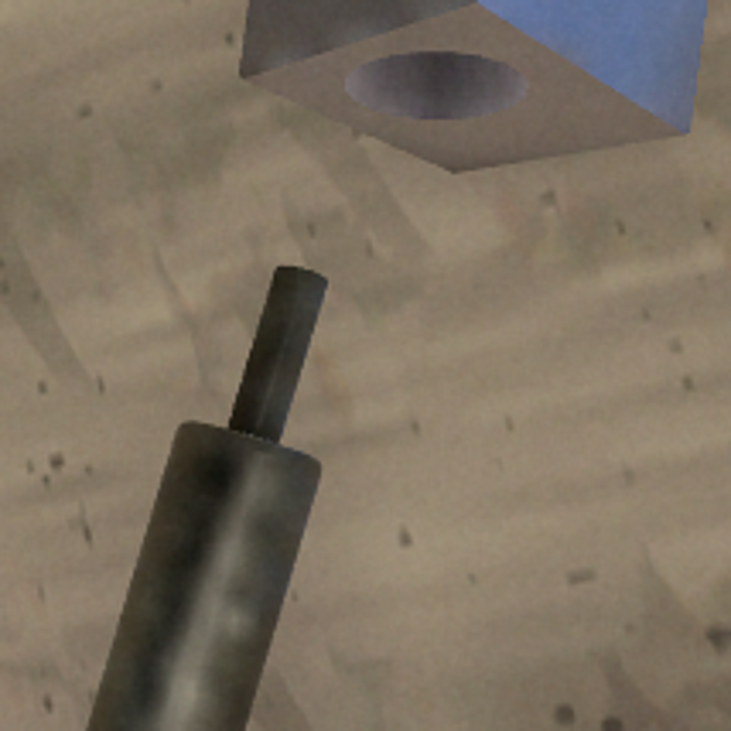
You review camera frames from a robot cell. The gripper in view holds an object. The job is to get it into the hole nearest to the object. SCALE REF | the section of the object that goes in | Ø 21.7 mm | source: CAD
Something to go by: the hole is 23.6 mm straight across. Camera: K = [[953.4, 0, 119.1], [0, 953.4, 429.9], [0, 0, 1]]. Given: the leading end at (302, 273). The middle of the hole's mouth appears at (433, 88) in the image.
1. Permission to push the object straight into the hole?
Not yet. Swing the object's back end 9 degrees right and 3 degrees away from the camera, pivoting on its leading end. Shift the object 14.6 mm right and 7.0 mm toward the camera. Then push it straight in.
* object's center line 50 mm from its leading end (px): (203, 603)
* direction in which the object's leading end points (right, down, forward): [0.29, -0.96, 0.02]
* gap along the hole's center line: 25.3 mm
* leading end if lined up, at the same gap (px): (409, 273)
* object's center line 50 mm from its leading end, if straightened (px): (257, 614)
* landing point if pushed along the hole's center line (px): (324, 102)
